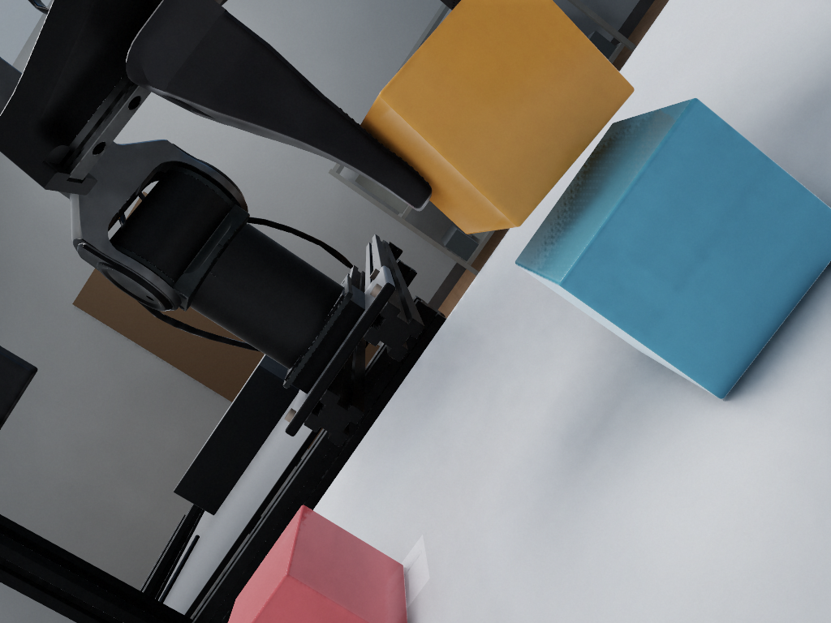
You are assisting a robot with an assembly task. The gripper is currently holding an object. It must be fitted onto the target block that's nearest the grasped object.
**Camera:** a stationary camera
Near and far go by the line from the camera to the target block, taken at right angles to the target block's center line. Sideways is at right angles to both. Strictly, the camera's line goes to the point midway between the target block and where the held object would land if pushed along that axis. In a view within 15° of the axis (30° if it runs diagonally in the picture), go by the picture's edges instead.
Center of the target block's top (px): [588, 191]
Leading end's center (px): [542, 170]
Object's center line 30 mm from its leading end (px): [453, 81]
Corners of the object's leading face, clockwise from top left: [560, 126], [638, 88], [519, 228], [466, 235]
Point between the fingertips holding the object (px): [488, 131]
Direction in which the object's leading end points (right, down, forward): [0.74, 0.65, 0.20]
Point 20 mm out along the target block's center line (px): [512, 134]
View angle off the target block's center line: 75°
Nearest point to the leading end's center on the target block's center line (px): [566, 175]
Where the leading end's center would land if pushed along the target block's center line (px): [562, 184]

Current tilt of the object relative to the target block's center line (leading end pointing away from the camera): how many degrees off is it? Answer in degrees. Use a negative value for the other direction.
+1

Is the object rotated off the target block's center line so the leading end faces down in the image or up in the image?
Down

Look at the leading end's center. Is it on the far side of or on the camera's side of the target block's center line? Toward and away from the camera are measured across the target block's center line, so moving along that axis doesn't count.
Far side

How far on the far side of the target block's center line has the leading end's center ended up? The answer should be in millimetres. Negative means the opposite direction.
+24.1

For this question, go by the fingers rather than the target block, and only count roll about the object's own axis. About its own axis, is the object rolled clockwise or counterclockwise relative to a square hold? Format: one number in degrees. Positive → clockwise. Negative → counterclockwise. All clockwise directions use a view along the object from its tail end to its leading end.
-10

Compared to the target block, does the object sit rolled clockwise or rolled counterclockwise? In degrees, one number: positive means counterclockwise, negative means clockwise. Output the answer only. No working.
+9

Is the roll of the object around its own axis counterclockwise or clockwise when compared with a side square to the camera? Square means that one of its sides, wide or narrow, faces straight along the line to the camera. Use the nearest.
Counterclockwise
